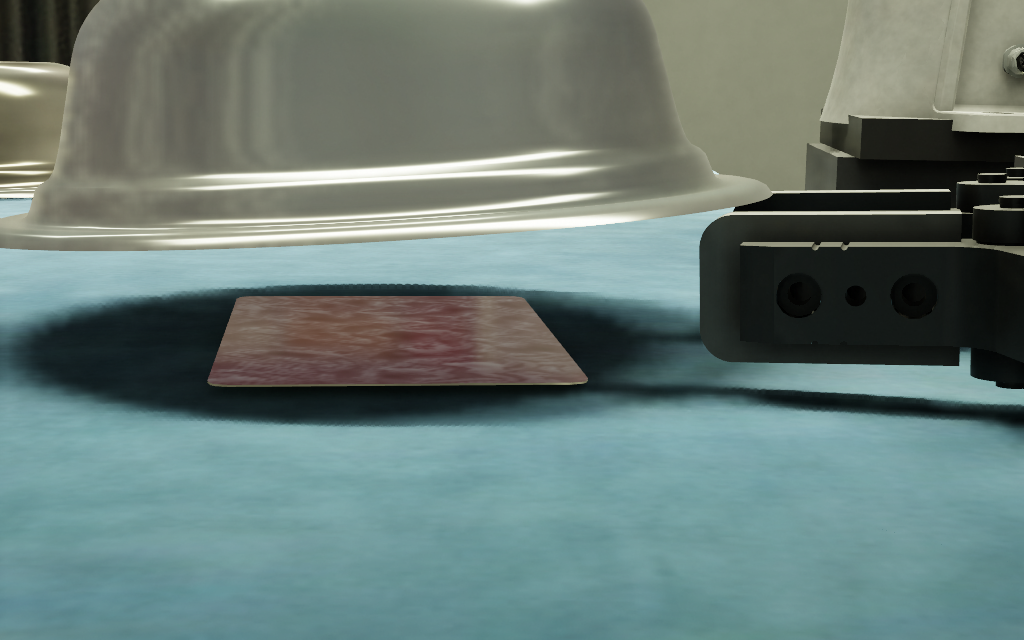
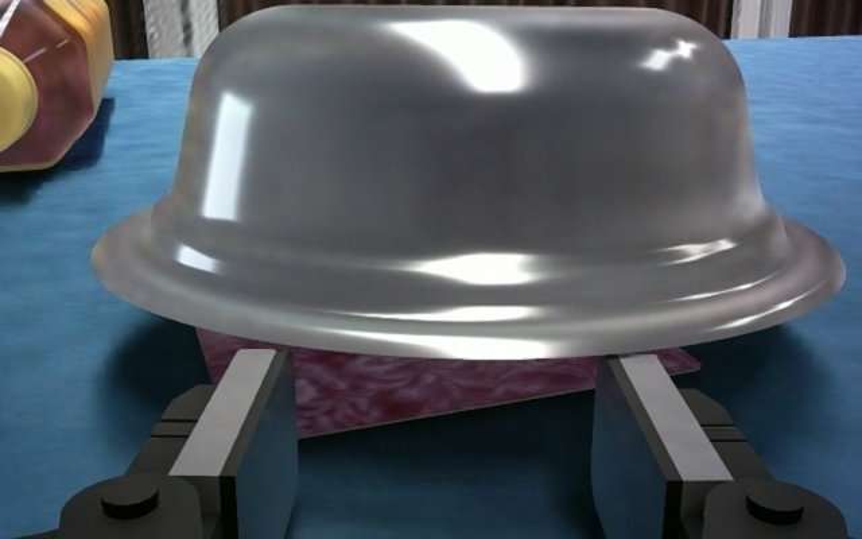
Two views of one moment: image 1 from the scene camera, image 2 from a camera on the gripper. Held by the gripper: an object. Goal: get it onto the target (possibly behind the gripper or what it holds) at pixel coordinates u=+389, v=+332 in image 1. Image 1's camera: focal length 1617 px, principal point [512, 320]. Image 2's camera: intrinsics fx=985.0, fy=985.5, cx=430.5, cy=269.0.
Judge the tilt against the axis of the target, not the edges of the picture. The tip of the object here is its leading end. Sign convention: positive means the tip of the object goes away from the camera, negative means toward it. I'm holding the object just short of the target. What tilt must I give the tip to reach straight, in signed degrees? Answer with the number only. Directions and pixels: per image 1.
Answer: 2
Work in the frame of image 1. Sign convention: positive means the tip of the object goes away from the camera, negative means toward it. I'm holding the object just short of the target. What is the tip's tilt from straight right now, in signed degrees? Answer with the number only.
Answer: -2
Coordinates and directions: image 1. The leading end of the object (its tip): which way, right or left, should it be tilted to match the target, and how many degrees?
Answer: Left, 4°
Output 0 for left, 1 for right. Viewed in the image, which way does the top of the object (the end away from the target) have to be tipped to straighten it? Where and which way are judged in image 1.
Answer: 1
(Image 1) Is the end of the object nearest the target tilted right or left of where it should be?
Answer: right
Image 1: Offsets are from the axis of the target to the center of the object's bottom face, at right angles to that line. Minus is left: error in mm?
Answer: -2 mm
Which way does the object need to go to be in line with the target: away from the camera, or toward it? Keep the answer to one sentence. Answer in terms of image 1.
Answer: It needs to go toward the camera.
